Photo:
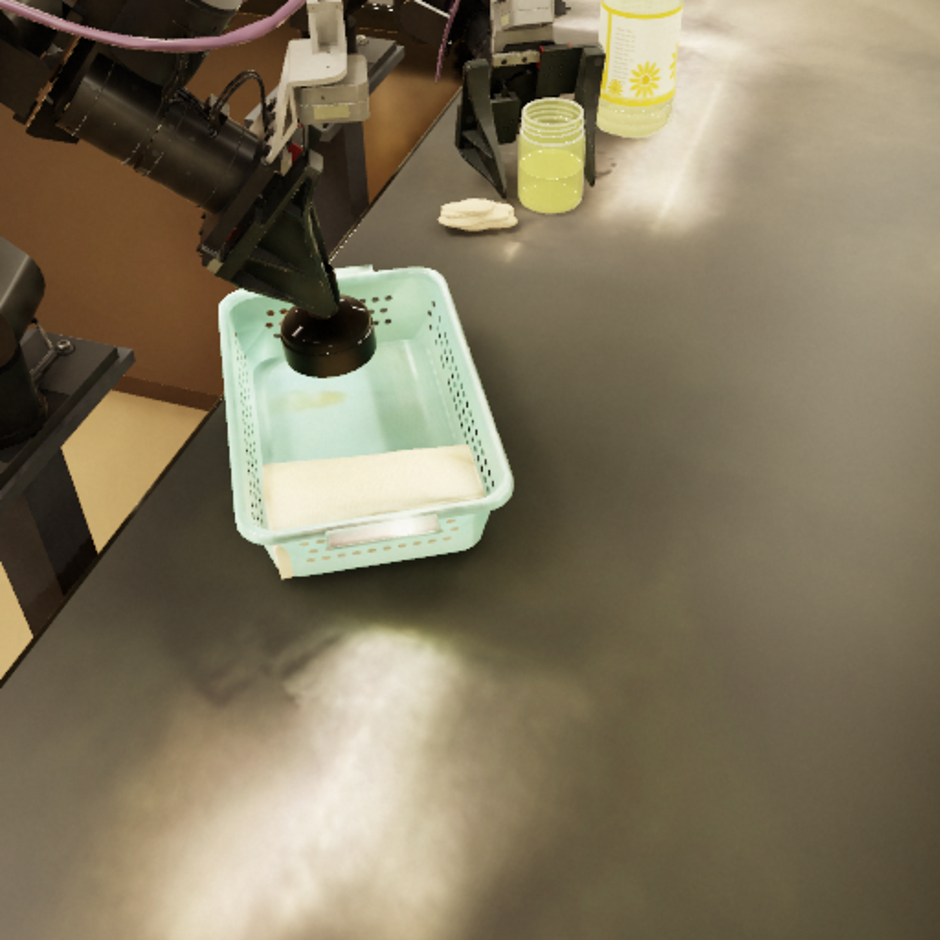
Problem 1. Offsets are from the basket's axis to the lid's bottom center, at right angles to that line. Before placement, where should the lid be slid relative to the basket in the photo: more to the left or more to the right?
It should be slid more to the right.
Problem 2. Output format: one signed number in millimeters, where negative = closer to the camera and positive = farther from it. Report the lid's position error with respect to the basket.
25.9
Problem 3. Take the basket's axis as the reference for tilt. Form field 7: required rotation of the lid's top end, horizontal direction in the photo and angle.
Right, 4°
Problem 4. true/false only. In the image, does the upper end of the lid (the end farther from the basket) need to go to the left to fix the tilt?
false
